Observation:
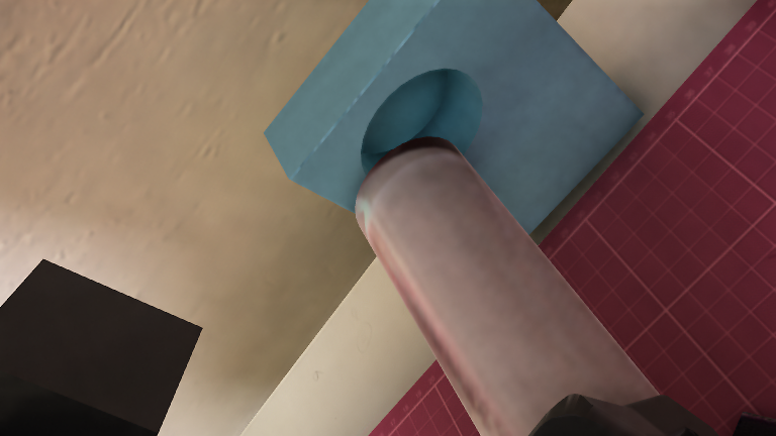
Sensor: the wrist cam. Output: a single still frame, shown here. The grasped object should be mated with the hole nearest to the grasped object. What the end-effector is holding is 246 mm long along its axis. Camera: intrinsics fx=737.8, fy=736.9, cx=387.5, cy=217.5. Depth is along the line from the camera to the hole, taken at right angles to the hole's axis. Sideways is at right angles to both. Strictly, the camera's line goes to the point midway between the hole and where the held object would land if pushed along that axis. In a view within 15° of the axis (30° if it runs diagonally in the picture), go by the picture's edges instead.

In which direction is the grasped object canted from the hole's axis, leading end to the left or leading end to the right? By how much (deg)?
Right, 1°
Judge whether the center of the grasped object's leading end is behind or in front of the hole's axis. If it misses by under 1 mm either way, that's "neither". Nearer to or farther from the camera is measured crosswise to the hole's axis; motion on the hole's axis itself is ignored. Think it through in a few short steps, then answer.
Leading end at [409, 190], hole at [422, 133]
Gap along the axis ≈ 1.0 mm
Pushed straight in, it lands at [408, 188]
Its miss has a component of 34.2 px away from the viewer
Scale that way ≈ 2.15 px/mm
Offset = 34.2 / 2.15 = 15.9 mm
Final answer: Behind
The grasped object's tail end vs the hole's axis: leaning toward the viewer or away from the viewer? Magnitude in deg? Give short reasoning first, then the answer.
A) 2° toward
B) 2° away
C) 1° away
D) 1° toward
If it were straight, the grasped object would be seen about 44° from end-on
It's seen about 42° from end-on
Its tail end leans 44 - 42 = 2° toward the viewer, so its leading end points away from the viewer
Final answer: A
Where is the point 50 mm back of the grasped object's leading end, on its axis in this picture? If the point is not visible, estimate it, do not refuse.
[474, 282]
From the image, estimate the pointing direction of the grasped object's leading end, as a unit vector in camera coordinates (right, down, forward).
[-0.36, -0.58, 0.73]
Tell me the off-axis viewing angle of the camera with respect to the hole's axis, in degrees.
42°
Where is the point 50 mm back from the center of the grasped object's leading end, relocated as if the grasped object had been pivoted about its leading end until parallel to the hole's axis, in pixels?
[479, 283]
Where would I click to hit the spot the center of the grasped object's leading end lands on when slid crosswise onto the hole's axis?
[424, 135]
